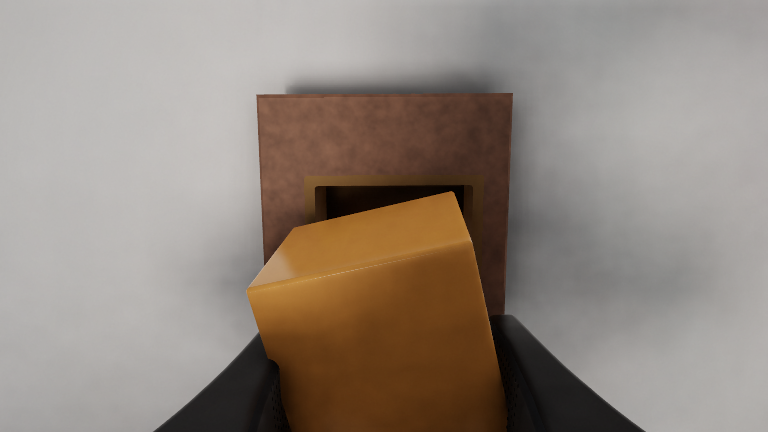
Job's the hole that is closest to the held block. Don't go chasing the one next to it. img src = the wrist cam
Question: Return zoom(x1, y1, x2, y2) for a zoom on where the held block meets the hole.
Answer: zoom(240, 72, 600, 432)
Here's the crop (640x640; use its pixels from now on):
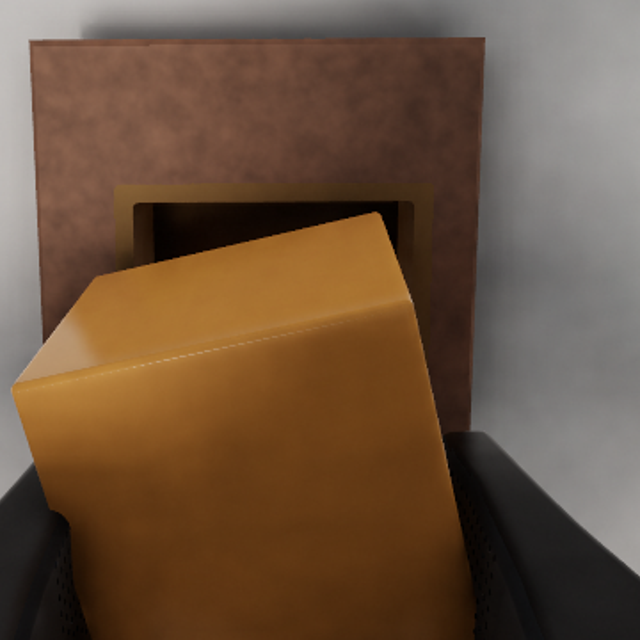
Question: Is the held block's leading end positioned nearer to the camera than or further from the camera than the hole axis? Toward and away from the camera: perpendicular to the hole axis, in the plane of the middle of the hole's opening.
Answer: further
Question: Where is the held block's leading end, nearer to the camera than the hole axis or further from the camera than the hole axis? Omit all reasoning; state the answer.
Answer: further
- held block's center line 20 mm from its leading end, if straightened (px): [263, 429]
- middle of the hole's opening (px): [272, 338]
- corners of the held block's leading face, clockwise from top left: [91, 274], [379, 210], [436, 478], [166, 530]
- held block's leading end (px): [267, 378]
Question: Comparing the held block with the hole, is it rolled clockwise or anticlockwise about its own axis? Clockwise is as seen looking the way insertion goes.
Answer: anticlockwise
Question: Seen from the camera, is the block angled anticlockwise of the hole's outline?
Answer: Yes
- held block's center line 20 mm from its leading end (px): [262, 441]
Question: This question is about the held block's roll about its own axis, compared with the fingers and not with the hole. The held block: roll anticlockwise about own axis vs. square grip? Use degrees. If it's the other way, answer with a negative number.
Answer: 14
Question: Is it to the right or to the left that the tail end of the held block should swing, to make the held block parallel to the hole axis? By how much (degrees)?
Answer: 0°
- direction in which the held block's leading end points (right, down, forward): [0.05, -0.25, 0.97]
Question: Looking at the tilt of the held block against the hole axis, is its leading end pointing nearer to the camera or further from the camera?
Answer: nearer
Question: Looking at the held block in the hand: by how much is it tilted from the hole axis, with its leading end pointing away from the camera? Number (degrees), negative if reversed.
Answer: -4
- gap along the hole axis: 9.4 mm
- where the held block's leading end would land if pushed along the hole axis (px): [269, 359]
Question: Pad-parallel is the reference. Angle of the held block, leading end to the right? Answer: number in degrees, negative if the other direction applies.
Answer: 2
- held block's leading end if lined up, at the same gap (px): [271, 355]
